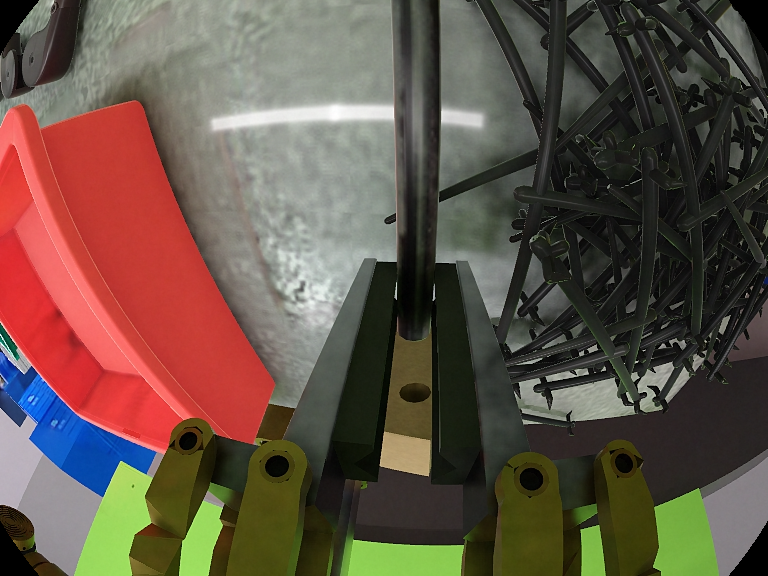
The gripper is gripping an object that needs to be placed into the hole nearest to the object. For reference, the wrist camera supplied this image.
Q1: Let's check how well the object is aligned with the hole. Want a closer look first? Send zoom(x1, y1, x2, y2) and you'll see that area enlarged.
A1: zoom(300, 250, 510, 460)
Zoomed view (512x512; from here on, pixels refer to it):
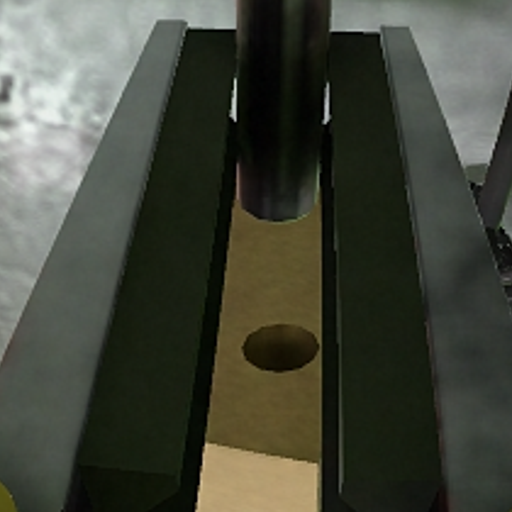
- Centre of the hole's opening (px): (280, 347)
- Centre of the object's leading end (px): (276, 206)
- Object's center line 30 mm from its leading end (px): (282, 46)
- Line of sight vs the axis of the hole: 34.9°
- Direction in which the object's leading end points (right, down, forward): [0.03, 0.81, 0.58]
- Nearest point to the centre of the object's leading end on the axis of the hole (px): (274, 222)
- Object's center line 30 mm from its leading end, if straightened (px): (267, 47)
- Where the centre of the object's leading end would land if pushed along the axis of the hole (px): (282, 331)

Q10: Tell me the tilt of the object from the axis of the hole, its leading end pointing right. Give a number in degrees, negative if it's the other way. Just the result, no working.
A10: -4.0

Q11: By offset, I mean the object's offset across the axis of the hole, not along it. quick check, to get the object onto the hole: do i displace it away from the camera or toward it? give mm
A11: toward the camera, 3.7 mm

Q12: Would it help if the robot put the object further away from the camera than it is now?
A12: No

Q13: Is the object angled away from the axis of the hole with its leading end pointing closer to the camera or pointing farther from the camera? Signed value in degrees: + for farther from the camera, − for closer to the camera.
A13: -0.2
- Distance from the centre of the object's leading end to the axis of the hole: 3.7 mm
